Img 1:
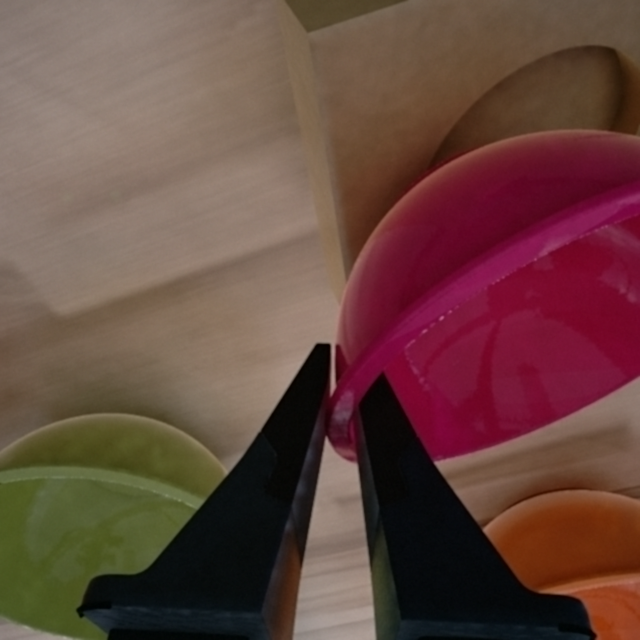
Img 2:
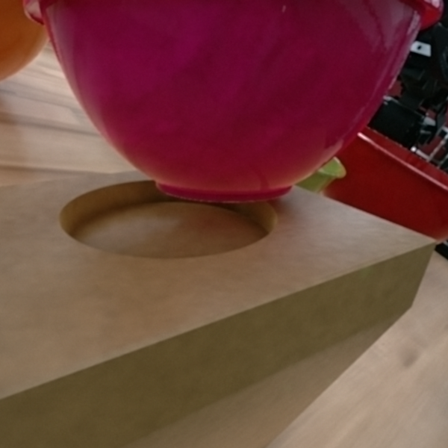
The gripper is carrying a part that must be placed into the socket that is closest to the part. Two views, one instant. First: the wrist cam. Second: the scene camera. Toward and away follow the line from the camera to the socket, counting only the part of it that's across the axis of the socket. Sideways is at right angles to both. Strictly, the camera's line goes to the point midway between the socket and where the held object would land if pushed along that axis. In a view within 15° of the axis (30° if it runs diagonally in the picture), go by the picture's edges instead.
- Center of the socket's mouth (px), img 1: [530, 167]
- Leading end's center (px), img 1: [459, 214]
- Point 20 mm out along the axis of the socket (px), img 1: [570, 210]
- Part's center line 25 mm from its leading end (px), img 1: [501, 279]
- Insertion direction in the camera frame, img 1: [-0.34, -0.74, 0.58]
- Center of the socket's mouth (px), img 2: [171, 209]
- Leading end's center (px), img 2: [224, 184]
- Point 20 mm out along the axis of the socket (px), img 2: [169, 147]
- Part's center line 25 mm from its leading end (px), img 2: [226, 110]
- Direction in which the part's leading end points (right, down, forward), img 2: [-0.02, 0.89, 0.46]
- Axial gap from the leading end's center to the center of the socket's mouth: 4.0 mm
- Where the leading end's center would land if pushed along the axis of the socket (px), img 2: [223, 195]
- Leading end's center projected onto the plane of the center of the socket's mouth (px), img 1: [453, 206]
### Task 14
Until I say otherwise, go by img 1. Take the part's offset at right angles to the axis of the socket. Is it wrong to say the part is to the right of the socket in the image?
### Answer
Yes
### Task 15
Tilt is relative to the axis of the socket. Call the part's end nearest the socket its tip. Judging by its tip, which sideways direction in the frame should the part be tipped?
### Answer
Left
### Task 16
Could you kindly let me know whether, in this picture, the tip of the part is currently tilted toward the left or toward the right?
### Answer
The tip is tilted toward the right.
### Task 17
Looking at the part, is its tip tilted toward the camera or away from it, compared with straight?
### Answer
toward
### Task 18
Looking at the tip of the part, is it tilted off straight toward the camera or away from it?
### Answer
Toward
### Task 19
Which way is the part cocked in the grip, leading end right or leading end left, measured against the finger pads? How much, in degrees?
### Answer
22° left
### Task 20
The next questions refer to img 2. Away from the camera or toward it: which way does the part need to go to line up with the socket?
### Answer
toward
